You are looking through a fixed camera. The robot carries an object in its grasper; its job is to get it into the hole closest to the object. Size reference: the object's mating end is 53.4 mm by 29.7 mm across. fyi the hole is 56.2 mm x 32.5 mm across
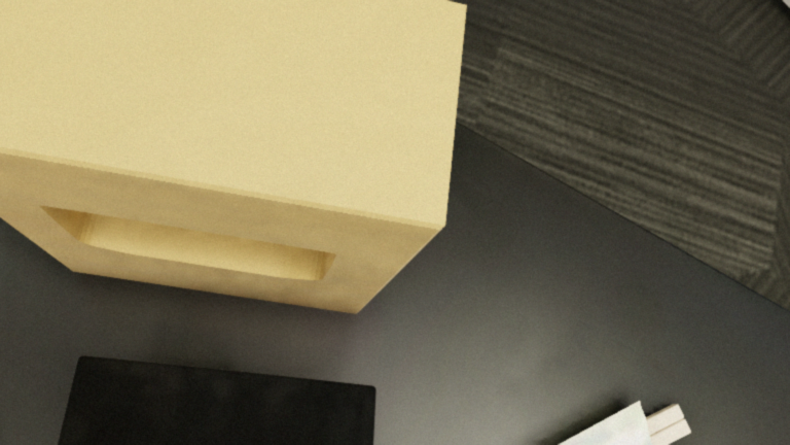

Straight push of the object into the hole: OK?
Not yet. Swing the object's rear end 2° left and 7° away from the camera, pivoting on its leading end. Roll it 5° counterclockwise, as seen from its rear end. Shift the object 11.5 mm left and 4.1 mm away from the camera. Then push it straight in.
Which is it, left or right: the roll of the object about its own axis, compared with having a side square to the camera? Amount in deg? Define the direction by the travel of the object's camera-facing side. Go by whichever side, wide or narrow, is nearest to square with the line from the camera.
2° right
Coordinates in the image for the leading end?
(231, 381)
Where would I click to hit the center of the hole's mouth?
(200, 249)
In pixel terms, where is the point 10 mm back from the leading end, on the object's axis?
(223, 433)
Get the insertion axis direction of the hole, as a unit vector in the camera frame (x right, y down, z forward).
[0.12, -0.95, 0.30]
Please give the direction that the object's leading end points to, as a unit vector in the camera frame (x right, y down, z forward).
[0.04, -0.92, 0.40]
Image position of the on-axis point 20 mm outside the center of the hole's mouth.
(179, 342)
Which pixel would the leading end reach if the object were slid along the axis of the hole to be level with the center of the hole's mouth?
(255, 255)
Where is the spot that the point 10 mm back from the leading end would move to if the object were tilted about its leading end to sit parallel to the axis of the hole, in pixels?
(221, 433)
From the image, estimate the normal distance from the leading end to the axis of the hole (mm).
12.2
